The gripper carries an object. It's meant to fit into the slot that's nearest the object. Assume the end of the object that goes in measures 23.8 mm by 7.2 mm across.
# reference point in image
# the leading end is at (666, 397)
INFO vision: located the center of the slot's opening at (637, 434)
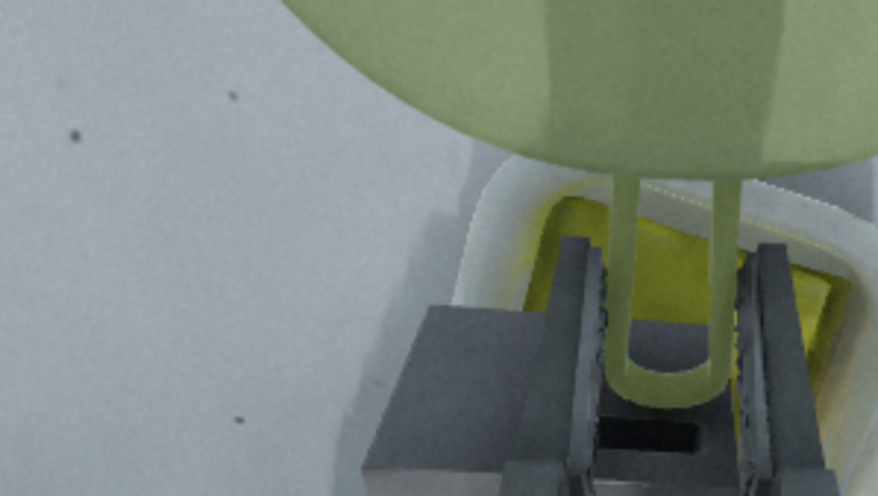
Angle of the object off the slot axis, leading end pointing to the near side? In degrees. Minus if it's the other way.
-6
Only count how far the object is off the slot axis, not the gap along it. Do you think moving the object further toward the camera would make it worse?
No
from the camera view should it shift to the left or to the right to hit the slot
to the left
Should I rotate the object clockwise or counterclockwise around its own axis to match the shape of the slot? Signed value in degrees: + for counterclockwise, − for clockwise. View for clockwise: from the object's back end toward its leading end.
1
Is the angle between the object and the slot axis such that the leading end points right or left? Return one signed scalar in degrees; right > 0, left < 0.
4
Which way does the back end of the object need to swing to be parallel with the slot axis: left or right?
right
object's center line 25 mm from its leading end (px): (670, 305)
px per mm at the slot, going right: 5.3
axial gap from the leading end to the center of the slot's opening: 0.0018 m
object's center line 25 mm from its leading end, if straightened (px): (680, 296)
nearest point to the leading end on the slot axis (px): (637, 427)
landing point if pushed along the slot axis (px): (665, 404)
